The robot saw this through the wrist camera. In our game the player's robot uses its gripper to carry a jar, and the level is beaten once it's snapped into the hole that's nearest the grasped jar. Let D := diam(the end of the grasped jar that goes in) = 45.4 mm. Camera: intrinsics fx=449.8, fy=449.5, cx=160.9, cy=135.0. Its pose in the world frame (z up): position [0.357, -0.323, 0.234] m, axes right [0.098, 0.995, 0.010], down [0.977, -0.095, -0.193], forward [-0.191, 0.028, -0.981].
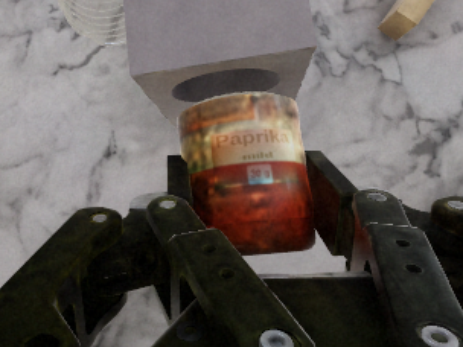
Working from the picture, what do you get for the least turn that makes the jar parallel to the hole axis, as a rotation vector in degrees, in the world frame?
[0, 4, 1]

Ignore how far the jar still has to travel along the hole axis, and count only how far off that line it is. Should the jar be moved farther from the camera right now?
Yes

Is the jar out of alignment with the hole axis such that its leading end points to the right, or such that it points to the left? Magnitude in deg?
0°

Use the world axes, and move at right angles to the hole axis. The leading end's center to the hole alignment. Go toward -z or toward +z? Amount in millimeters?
-z, 18.0 mm

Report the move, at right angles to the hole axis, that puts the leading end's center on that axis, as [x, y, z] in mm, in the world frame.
[0.0, 0.6, -18.0]

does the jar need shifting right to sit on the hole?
no

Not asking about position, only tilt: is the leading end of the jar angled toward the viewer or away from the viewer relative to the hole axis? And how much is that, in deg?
away, 4°

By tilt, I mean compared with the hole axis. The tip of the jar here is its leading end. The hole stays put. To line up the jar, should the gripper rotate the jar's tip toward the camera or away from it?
Rotate the tip 4° toward the camera.

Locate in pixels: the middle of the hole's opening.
(225, 87)

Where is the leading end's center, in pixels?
(235, 107)

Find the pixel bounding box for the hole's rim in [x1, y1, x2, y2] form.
[171, 68, 280, 102]

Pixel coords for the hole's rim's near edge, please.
(222, 70)

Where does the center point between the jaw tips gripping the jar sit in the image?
(240, 175)

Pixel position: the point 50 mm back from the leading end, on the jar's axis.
(252, 241)

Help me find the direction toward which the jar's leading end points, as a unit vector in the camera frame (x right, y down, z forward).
[-0.08, -0.96, 0.26]

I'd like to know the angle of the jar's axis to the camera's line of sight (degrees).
72°

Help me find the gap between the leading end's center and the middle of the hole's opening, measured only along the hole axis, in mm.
13.4 mm

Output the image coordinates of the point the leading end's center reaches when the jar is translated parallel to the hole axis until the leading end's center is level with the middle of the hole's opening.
(230, 73)

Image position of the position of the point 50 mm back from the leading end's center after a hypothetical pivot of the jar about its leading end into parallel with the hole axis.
(253, 240)

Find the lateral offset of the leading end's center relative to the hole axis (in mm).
18.0 mm
